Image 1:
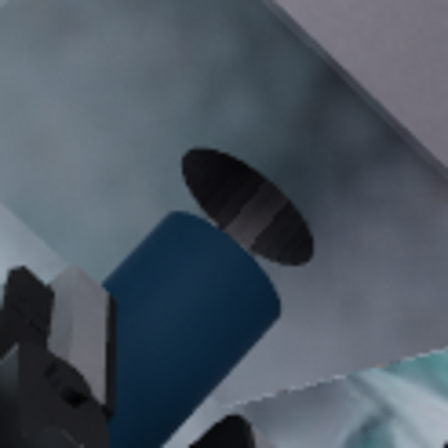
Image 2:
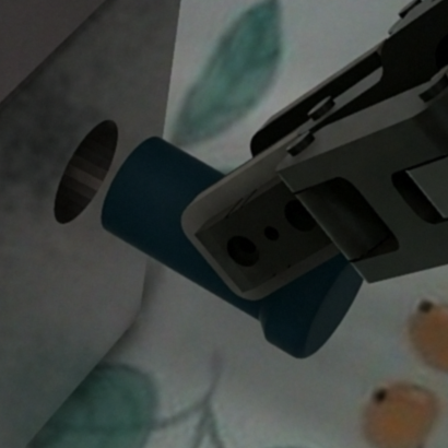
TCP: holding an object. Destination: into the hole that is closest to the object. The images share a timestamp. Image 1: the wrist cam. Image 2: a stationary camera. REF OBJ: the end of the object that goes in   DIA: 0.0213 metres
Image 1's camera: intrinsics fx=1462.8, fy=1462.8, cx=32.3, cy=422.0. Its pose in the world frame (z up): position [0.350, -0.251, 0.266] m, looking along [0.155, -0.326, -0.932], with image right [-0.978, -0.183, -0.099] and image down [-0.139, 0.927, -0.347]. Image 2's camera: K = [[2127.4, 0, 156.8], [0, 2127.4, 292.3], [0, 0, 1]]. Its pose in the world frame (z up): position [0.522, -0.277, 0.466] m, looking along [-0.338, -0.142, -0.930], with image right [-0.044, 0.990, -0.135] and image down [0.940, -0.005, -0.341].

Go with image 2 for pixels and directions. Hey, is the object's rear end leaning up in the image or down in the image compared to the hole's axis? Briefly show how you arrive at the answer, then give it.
Leading end at (131, 183)
30 mm back along its center line: (257, 256)
If it were straight, that would be at (260, 250)
The difference has a component of 6.4 px down in the image
At about 5.14 px/mm, that's 6.4 / 5.14 = 1.2 mm
Its rear end leans asin(1.2 / 30) = 2° that way, so its leading end points up in the image
=> Down
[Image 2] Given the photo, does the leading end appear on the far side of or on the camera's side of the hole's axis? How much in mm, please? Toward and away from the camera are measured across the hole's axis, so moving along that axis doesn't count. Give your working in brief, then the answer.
Image 2: leading end at (131, 183), hole at (86, 172)
Image 1: leading end at (222, 266), hole at (246, 208)
Let g be the gap along the axis, d the offset away from image 2's camera, and s the offset downward in image 2
s ≈ -2.2 mm
In image 2 it looks 8.9 mm out along the axis: 0.94 g + 0.34 d = 8.9
In image 1 it looks 2.7 mm across the axis (right is positive): 0.54 d - 0.84 s = 2.7
Solving: g = 8.9 mm, d = 1.6 mm
=> Far side, 1.6 mm
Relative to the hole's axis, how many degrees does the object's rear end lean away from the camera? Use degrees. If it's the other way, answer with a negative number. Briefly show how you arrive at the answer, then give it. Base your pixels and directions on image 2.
Leading end at (131, 183)
30 mm back along its center line: (257, 256)
If it were straight, that would be at (260, 250)
The difference has a component of 0.5 px towards the camera
At about 1.32 px/mm, that's 0.5 / 1.32 = 0.4 mm
Its rear end leans asin(0.4 / 30) = 1° that way, so its leading end points away from the camera
=> -1
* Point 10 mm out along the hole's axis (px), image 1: (202, 259)
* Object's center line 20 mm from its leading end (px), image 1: (128, 368)
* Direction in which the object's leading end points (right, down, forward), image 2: [-0.82, -0.49, 0.30]
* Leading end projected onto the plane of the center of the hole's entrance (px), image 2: (93, 163)
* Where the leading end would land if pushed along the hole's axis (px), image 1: (260, 220)
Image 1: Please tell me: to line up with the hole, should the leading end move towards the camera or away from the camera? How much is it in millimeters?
Towards, 0.2 mm
